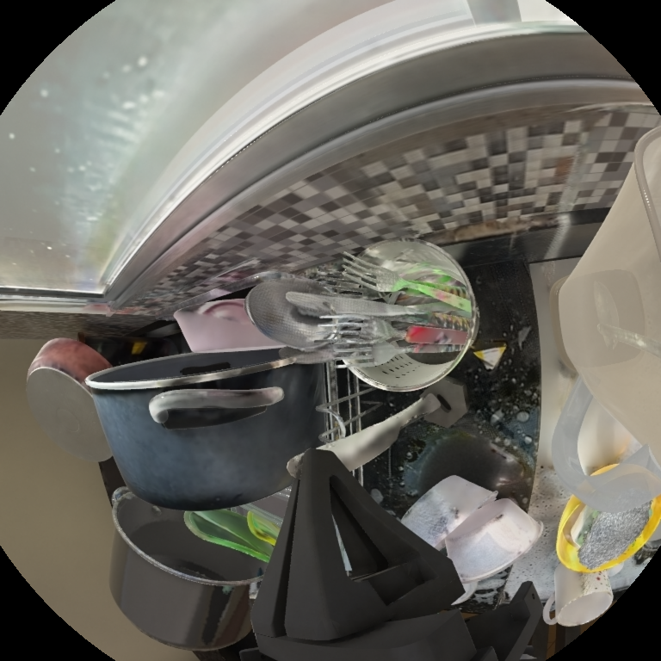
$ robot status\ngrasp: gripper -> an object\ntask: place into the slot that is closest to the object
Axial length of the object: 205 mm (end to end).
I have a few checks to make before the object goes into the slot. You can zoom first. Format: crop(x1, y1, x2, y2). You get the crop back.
crop(390, 350, 490, 450)
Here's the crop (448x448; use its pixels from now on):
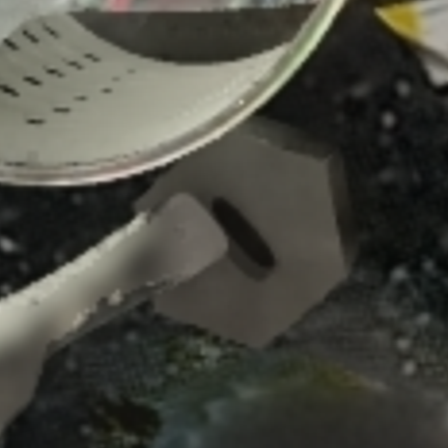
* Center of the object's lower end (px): (208, 218)
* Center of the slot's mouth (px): (238, 239)
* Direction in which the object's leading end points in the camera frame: [0.60, 0.06, 0.80]
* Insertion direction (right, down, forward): [0.56, 0.02, 0.83]
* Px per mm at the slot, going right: 4.0
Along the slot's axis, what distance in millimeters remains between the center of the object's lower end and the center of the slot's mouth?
Hard to tell from this far: roughly 5 to 37 mm. A closer look would help.
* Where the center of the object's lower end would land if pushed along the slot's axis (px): (217, 209)
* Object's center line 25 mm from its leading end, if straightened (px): (184, 244)
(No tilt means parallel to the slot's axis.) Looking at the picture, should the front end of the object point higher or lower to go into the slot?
higher
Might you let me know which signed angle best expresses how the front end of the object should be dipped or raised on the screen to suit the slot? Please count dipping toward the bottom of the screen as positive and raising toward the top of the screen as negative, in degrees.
-2°
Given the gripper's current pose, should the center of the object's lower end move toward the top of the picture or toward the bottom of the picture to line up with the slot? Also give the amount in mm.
Down, 7 mm
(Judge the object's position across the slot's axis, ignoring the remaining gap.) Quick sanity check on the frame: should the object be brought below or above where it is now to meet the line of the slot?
Below
